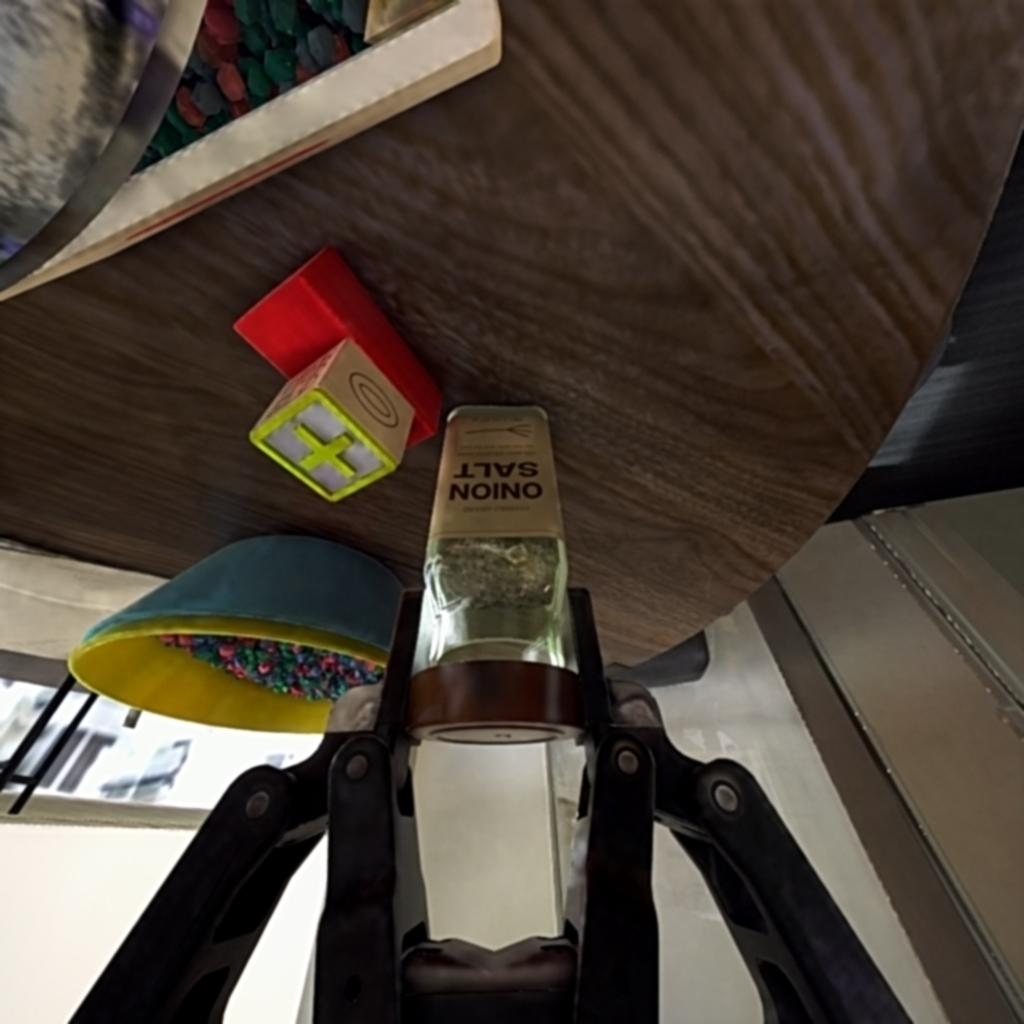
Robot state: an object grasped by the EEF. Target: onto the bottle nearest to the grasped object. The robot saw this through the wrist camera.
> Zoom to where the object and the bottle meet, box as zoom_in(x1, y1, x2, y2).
zoom_in(360, 520, 660, 820)
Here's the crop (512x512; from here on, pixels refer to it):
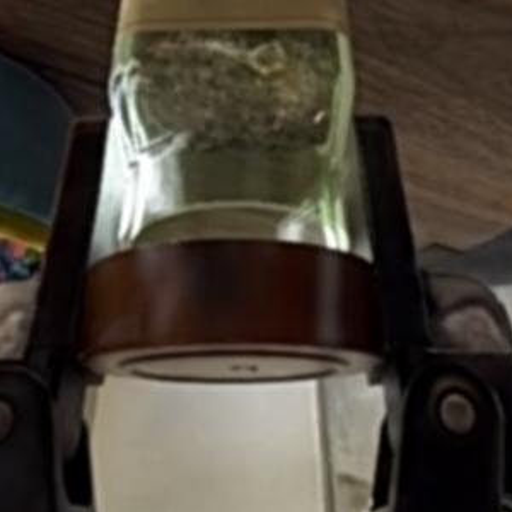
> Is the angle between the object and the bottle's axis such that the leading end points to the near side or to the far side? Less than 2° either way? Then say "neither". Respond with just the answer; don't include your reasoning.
Near side
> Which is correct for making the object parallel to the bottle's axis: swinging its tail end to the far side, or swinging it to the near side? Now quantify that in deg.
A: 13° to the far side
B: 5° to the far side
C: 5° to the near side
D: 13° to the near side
C
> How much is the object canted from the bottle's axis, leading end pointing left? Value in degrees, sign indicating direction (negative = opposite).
0
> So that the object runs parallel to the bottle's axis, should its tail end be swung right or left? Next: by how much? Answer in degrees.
0°
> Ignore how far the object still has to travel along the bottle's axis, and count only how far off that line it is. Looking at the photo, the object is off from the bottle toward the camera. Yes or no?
Yes
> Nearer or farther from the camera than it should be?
nearer
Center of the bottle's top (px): x=234, y=249
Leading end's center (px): x=235, y=278
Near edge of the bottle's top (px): x=234, y=200
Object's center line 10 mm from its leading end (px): x=234, y=351
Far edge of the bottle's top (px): x=234, y=287
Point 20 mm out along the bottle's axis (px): x=233, y=387
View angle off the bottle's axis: 70°
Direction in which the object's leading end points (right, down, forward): [-0.01, -0.80, 0.60]
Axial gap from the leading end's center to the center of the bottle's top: 6 mm
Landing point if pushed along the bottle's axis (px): x=235, y=240
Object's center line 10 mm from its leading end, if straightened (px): x=234, y=350
